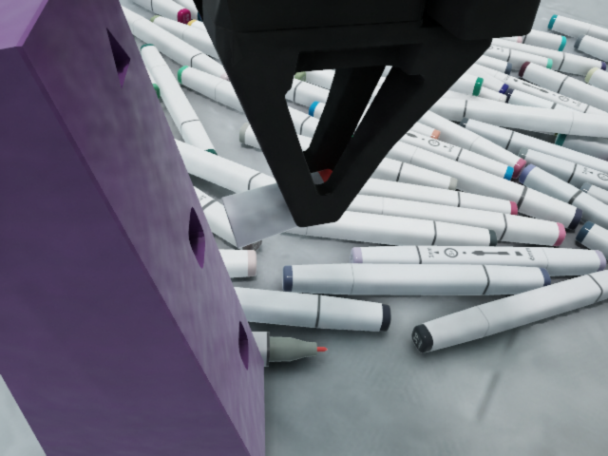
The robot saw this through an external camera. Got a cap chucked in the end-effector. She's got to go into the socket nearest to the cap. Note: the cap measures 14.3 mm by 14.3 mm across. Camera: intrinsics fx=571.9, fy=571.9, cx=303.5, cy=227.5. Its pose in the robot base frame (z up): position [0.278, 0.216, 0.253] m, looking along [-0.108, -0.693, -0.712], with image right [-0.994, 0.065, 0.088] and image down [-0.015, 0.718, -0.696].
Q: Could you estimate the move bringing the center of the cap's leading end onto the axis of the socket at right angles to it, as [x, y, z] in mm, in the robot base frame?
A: [0.1, 4.5, 0.2]

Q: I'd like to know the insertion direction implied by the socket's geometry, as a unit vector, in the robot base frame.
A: [0.97, 0.00, -0.24]

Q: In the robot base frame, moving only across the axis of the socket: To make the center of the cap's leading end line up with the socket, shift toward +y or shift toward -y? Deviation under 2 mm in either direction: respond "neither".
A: +y

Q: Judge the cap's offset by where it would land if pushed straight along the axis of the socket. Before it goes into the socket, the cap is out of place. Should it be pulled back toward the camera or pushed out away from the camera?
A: Pulled back

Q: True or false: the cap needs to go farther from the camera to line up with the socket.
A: False

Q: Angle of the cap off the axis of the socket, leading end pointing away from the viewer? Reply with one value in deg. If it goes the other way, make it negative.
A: -12

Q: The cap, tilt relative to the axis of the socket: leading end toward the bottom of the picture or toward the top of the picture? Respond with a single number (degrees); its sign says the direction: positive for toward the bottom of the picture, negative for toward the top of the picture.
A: 9

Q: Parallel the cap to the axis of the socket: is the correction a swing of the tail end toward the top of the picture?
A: no

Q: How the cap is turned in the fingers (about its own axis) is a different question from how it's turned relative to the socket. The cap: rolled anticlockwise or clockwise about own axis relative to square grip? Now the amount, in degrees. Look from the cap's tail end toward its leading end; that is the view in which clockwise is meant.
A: anticlockwise, 6°

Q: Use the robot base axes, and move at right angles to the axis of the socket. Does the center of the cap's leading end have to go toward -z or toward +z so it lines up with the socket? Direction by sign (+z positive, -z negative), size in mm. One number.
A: 0.2
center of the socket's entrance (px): [197, 237]
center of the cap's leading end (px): [229, 223]
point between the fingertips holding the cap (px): [309, 208]
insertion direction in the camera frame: [-0.99, 0.16, 0.07]
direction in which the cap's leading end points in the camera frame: [-0.94, 0.31, -0.14]
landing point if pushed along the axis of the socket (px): [198, 228]
